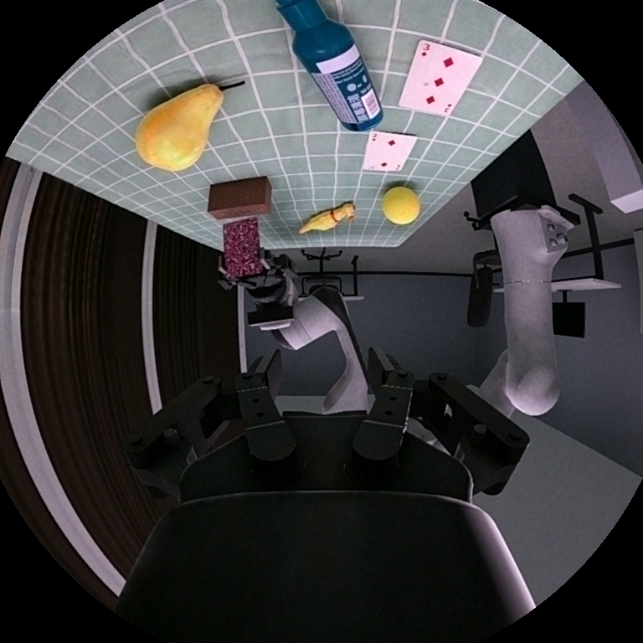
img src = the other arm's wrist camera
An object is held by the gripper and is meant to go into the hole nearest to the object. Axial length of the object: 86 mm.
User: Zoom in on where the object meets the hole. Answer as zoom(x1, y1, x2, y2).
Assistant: zoom(190, 180, 300, 290)
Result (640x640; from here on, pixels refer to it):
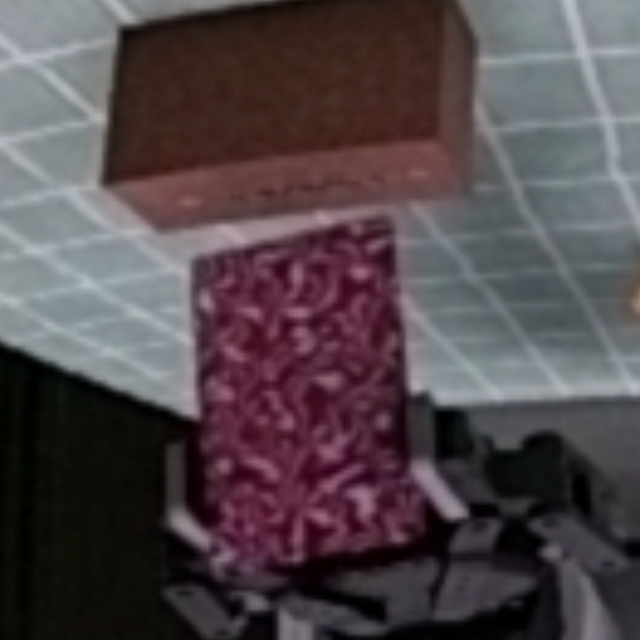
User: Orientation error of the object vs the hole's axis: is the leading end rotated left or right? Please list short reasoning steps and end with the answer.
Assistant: Leading end at [289, 233]
50 mm back along its center line: [303, 415]
If it were straight, that would be at [281, 418]
The difference has a component of 22.3 px right
At about 3.94 px/mm, that's 22.3 / 3.94 = 5.7 mm
Its back end leans asin(5.7 / 50) = 7° that way, so its leading end points left
=> left
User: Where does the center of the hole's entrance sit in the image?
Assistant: [300, 189]
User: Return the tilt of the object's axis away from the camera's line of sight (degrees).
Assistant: 67°
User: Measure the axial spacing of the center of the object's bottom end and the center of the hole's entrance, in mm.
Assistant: 15.6 mm
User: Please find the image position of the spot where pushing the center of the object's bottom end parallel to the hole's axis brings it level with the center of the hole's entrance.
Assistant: [292, 178]
